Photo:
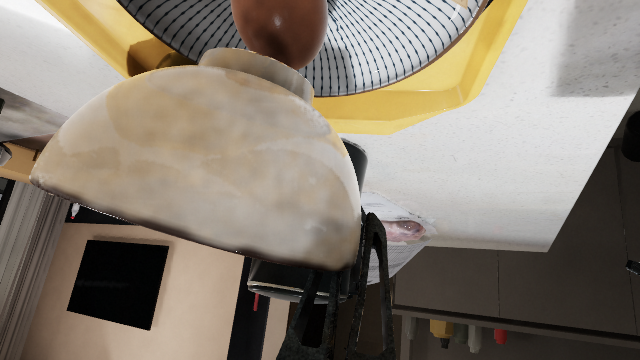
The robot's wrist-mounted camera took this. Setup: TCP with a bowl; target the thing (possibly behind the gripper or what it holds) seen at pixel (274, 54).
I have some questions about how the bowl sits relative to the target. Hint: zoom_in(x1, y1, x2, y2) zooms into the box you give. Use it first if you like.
zoom_in(40, 0, 370, 330)
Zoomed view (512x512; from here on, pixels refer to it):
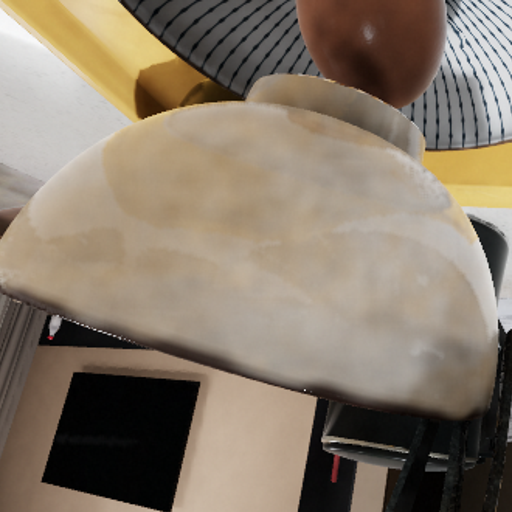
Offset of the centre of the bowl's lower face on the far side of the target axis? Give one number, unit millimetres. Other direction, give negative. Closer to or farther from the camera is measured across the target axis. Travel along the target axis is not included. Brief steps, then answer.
Leading end at (341, 117), target at (363, 84)
Gap along the axis ≈ 15.1 mm
Pushed straight on, it lands at (350, 69)
Its miss has a component of 11.5 px towards the camera
Scale that way ≈ 2.14 px/mm
Offset = 11.5 / 2.14 = 5.4 mm
Answer: -5.4
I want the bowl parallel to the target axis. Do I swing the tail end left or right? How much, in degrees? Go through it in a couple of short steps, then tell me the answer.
Leading end at (341, 117)
50 mm back along its center line: (290, 298)
If it were straight, that would be at (307, 297)
The difference has a component of 17.5 px left
At about 4.11 px/mm, that's 17.5 / 4.11 = 4.3 mm
Its tail end leans asin(4.3 / 50) = 5° that way, so its leading end points right
Answer: Right, 5°
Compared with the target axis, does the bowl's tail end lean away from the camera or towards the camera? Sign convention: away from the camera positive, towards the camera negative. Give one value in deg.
+11
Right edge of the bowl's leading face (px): (425, 144)
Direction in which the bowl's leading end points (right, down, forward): [0.24, -0.96, 0.11]
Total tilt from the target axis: 12°
